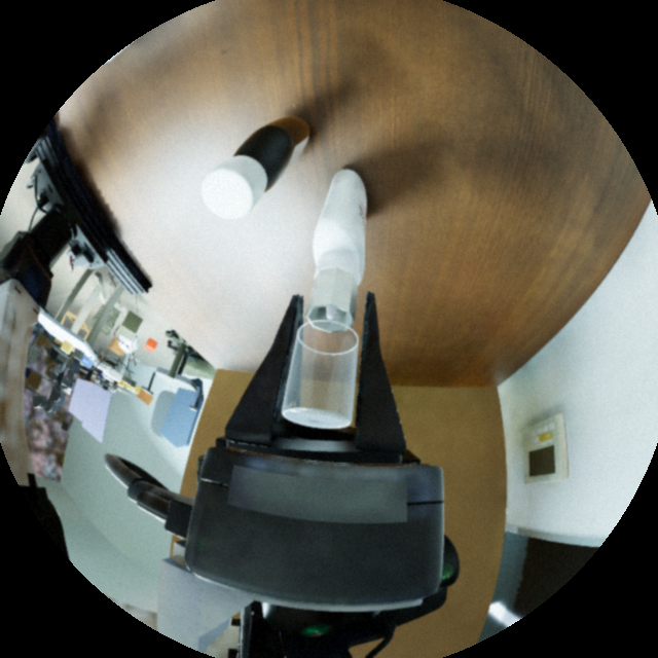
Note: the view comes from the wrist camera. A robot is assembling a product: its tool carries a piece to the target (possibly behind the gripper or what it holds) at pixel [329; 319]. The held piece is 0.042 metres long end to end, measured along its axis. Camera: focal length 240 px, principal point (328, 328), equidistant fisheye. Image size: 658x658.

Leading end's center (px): (327, 338)
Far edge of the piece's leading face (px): (325, 353)
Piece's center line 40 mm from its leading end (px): (316, 417)
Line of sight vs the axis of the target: 55°
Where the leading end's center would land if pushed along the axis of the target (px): (330, 322)
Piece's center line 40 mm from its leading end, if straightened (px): (315, 417)
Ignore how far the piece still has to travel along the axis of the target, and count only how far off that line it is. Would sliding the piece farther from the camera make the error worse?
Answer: Yes
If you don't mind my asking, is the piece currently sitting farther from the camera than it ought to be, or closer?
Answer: farther
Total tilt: 3°
